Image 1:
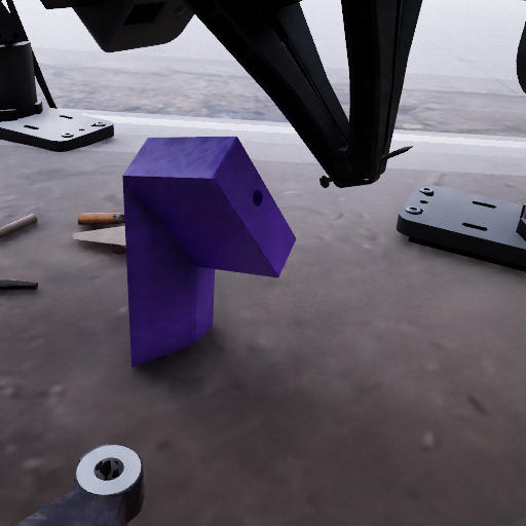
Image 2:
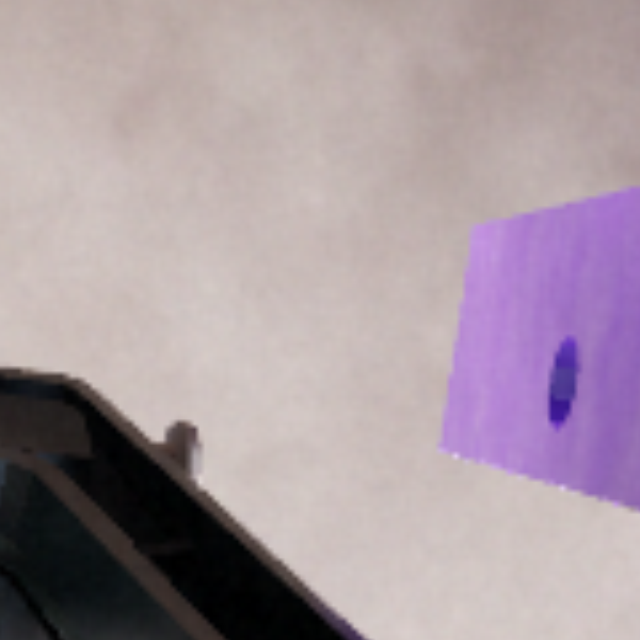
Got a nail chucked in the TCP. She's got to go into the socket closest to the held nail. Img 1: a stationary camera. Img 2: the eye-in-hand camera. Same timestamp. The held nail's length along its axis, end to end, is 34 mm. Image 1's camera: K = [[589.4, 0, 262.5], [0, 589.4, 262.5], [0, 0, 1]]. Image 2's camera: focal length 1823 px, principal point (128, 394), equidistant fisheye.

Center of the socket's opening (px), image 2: (563, 382)
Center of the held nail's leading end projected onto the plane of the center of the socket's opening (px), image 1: (266, 180)

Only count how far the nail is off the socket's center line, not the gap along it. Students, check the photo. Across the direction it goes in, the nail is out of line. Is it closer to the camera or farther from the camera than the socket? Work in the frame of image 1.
Farther

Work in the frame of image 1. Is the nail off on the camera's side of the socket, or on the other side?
the other side
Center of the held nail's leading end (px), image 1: (323, 182)
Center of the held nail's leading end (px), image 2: (187, 455)
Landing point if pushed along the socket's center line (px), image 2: (543, 508)

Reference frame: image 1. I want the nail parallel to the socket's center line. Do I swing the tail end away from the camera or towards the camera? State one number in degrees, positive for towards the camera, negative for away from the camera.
-11.2

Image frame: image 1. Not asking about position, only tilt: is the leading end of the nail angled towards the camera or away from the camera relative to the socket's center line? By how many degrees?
11.2° away
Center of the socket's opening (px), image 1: (257, 197)

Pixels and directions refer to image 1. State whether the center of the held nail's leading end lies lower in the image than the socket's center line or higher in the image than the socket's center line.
Higher

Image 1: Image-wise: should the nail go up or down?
Down
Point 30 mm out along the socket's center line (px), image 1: (337, 201)

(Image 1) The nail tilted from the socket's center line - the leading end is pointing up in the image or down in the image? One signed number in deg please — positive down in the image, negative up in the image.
18.9
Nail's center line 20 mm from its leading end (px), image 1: (374, 161)
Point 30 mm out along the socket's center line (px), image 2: (76, 305)
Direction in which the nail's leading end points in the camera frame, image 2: [0.92, 0.00, 0.39]
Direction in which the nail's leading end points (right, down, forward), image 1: [-0.69, 0.21, 0.70]
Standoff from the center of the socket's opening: 22.2 mm
